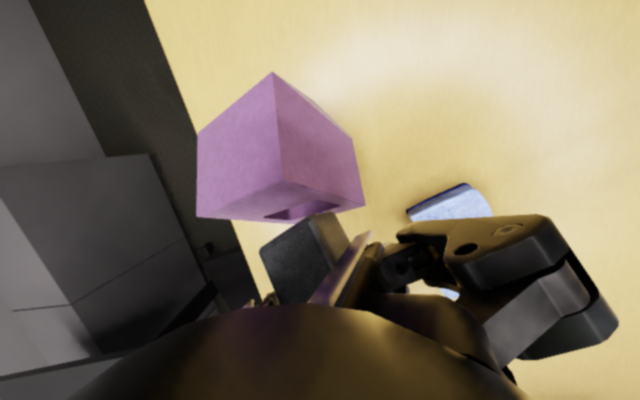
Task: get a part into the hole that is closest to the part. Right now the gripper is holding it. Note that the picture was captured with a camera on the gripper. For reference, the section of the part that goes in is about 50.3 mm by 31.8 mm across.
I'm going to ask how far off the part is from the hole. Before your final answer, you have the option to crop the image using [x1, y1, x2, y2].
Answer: [190, 110, 410, 330]
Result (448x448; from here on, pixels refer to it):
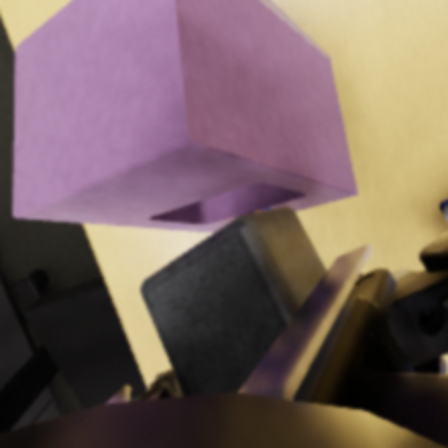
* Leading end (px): [213, 241]
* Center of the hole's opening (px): [227, 207]
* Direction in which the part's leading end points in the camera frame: [-0.46, -0.86, 0.21]
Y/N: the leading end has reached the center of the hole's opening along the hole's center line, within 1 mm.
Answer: No
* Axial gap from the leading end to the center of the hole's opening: 14 mm
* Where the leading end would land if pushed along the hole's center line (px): [209, 200]
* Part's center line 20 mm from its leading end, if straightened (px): [220, 304]
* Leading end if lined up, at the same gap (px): [232, 244]
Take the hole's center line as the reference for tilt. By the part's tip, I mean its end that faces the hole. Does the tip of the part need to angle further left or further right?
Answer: Further right
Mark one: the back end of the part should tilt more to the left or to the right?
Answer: left
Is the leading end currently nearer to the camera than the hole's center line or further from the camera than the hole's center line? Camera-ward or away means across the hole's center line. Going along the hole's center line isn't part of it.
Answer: Nearer
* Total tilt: 19.2 deg
